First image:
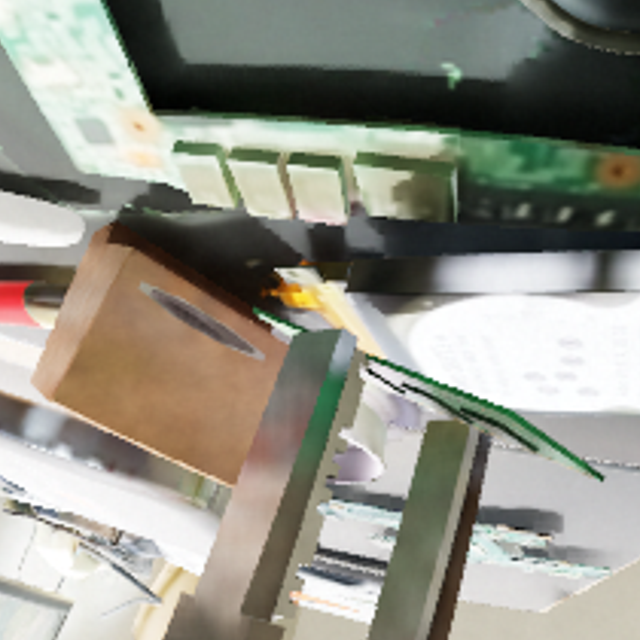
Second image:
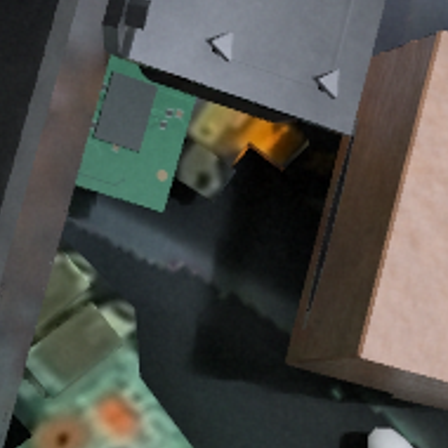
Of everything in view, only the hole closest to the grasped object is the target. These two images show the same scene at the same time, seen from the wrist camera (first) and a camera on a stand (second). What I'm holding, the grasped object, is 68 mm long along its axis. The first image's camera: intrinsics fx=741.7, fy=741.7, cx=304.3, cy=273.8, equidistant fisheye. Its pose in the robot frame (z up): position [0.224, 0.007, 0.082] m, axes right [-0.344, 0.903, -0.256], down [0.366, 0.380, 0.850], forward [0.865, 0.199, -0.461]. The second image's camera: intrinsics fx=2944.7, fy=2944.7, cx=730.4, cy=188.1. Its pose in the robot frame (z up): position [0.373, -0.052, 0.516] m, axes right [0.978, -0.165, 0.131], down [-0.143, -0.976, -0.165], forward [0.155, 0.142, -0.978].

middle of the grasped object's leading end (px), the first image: [305, 342]
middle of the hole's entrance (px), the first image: [204, 323]
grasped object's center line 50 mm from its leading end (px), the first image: [475, 414]
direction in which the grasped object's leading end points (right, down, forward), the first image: [-0.53, -0.15, 0.84]
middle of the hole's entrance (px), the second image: [330, 222]
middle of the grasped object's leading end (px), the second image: [186, 127]
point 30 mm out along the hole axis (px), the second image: [162, 172]
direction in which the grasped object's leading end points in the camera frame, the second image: [0.84, 0.30, 0.45]
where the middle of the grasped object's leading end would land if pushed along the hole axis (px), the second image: [335, 172]
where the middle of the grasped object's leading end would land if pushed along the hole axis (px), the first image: [244, 323]
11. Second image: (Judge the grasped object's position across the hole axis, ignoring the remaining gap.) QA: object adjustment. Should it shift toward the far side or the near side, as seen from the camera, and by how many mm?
Near side, 6.2 mm
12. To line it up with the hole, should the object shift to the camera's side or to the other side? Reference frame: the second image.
the camera's side
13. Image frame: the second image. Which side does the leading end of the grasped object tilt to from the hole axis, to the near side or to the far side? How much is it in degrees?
far side, 3.3 deg
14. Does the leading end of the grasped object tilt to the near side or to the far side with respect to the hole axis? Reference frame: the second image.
far side
